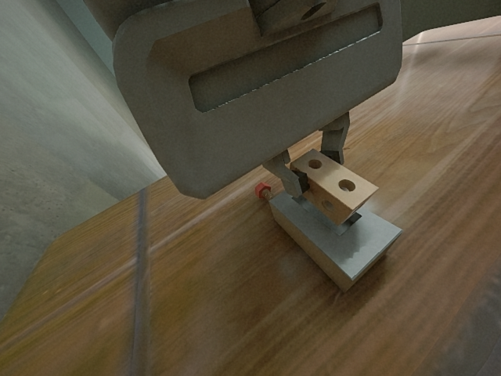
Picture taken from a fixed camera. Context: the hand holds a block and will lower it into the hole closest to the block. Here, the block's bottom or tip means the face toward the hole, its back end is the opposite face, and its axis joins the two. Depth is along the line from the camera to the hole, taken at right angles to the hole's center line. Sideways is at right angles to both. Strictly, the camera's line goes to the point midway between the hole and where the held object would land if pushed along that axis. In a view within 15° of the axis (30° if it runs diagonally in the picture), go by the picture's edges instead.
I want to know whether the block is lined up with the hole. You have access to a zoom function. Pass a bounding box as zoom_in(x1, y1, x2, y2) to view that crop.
zoom_in(280, 120, 410, 250)
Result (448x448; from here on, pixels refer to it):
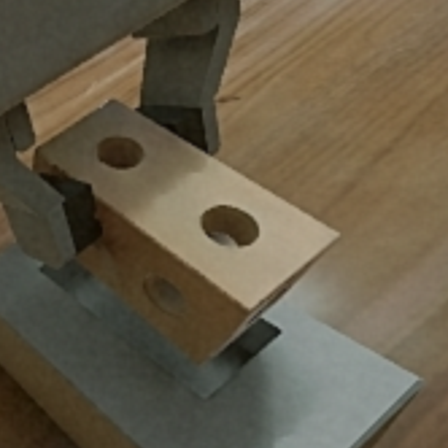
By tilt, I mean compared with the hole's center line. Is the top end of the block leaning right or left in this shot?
Right.
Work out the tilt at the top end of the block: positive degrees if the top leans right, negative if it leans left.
+11°
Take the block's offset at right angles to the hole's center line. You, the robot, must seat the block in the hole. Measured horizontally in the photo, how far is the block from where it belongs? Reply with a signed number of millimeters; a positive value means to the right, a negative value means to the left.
-2 mm
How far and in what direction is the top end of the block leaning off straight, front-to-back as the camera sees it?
7° toward the camera
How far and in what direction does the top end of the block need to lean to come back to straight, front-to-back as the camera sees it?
7° away from the camera
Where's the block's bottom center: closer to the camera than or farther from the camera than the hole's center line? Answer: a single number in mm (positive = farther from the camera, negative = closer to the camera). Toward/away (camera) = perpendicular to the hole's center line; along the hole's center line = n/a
1
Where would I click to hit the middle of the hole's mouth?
[145, 296]
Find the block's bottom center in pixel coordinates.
[140, 255]
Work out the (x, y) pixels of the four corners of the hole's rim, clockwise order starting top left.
[37, 269], [102, 221], [284, 331], [204, 399]
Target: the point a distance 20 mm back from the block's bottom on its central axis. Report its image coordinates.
[159, 212]
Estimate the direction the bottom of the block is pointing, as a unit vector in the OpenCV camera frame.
[0.15, 0.57, 0.81]
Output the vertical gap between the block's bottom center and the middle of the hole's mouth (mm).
18
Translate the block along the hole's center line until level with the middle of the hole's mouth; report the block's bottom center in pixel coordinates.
[139, 293]
